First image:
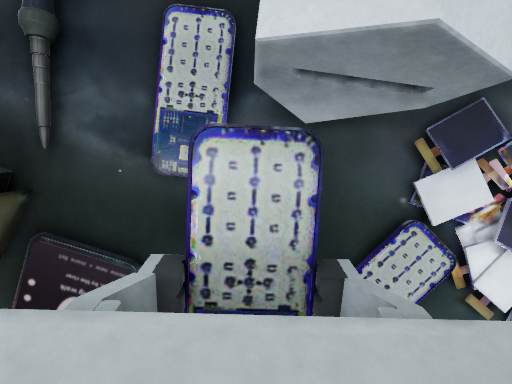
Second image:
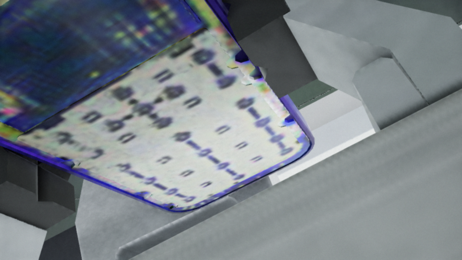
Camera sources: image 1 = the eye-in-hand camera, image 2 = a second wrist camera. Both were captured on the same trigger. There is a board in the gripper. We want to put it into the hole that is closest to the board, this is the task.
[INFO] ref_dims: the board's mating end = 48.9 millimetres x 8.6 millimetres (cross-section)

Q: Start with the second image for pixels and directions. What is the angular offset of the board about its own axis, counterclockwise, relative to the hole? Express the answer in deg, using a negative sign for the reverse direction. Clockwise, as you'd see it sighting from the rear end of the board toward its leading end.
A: -1.2
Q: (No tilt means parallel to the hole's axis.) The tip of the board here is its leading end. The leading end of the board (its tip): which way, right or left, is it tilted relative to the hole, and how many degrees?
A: Right, 5.1°
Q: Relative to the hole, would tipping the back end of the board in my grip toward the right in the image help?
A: Yes
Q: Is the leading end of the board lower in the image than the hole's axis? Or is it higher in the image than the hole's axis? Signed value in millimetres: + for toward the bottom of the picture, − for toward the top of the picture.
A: -12.7
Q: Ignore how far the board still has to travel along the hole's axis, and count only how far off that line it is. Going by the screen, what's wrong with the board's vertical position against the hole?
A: It's high
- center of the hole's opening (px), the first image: (359, 81)
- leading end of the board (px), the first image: (257, 126)
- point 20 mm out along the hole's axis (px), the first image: (350, 137)
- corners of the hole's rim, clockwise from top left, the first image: (293, 67), (435, 87), (418, 94), (289, 76)
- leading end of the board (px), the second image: (246, 174)
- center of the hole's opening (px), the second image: (176, 234)
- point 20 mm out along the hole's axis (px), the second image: (149, 223)
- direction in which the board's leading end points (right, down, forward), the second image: [0.40, 0.36, 0.84]
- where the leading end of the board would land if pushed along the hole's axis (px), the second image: (263, 191)
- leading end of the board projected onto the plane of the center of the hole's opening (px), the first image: (264, 69)
